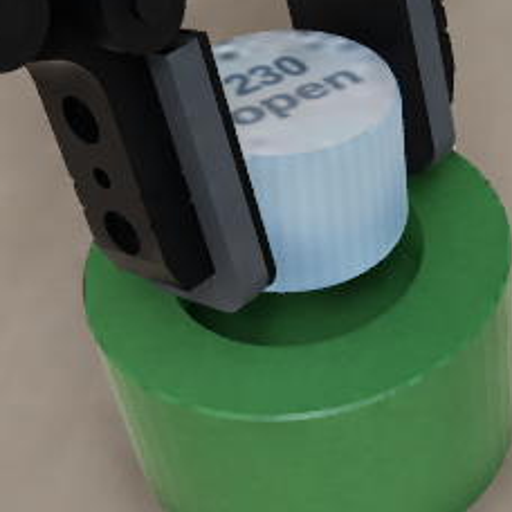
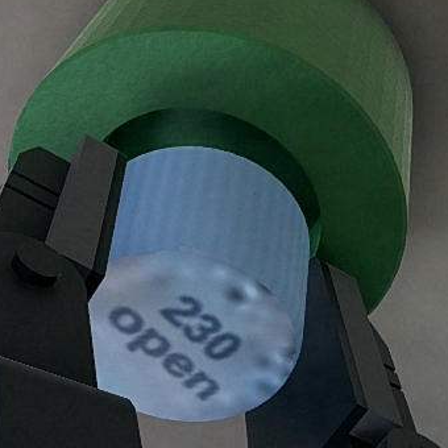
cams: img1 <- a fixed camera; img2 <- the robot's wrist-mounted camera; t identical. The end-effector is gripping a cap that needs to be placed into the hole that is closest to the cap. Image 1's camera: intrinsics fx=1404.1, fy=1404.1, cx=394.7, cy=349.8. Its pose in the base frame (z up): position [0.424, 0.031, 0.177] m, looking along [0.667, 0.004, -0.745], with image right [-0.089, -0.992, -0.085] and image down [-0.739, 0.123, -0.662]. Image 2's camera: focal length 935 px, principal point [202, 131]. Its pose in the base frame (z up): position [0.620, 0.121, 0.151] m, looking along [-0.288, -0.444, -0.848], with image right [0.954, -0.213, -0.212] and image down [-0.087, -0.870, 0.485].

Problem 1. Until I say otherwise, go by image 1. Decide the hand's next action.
Swing the cap's tail end 5° left and 5° to the near side, pivoting on its leading end. Then guide it straight in.
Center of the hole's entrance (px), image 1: [295, 250]
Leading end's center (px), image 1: [291, 219]
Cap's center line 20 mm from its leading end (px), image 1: [281, 102]
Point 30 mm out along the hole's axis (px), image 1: [264, 88]
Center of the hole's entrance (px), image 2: [198, 215]
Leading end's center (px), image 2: [197, 235]
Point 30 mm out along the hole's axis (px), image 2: [149, 344]
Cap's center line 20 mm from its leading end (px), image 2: [180, 329]
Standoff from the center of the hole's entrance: 5 mm
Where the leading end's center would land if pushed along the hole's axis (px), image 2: [204, 216]
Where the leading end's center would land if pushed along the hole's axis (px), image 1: [296, 245]

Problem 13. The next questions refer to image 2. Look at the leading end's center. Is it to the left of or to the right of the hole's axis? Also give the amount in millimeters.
Right, 1 mm

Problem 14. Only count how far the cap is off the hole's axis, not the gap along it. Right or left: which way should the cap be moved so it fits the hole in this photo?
left
